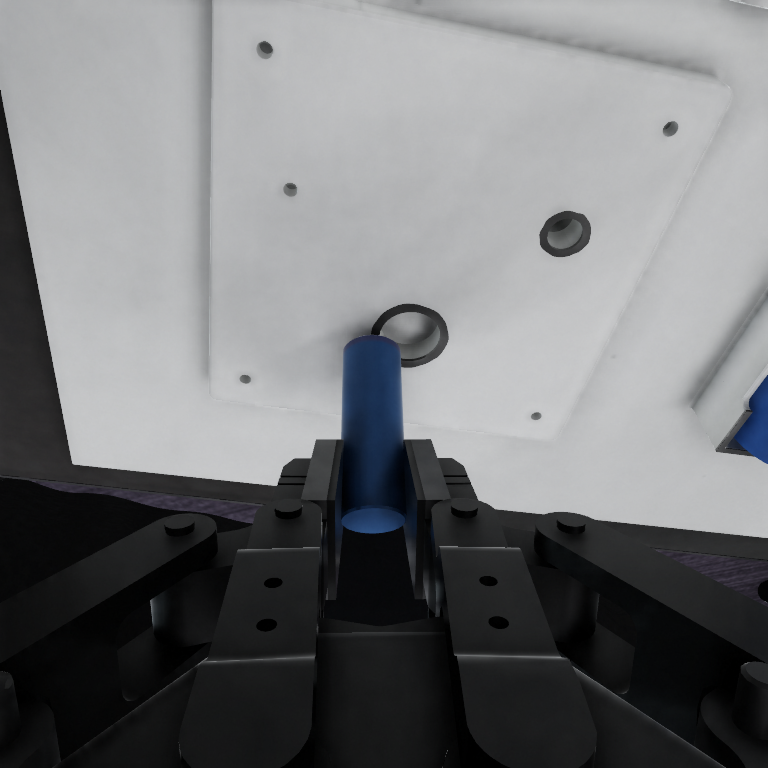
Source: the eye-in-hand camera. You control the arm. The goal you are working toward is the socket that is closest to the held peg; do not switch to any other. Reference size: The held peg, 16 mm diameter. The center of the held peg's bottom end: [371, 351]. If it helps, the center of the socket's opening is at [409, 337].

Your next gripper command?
Tilt the held peg's back end 15° toward the viewer, pivoting on its leading end. Shift the held peg 0.011 m to the right and 0.001 m toward the viewer. Then guide it straight in.

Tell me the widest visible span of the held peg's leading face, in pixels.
58 px

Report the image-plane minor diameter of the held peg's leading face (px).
35 px

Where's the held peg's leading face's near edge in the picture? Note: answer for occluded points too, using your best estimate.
[370, 333]

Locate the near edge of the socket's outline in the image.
[409, 311]

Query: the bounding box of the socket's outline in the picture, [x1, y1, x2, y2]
[379, 312, 440, 360]

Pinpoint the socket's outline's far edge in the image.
[410, 361]

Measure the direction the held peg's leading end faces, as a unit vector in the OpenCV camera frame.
[-0.02, -0.83, 0.56]

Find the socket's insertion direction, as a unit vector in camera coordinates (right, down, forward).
[-0.02, -0.65, 0.76]

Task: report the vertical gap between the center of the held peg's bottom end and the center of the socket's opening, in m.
0.004 m

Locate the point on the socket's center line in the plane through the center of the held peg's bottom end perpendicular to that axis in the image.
[410, 346]

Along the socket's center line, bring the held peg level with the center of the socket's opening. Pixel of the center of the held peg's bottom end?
[371, 342]

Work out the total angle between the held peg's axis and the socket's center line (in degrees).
15°

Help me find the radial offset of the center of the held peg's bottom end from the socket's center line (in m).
0.011 m
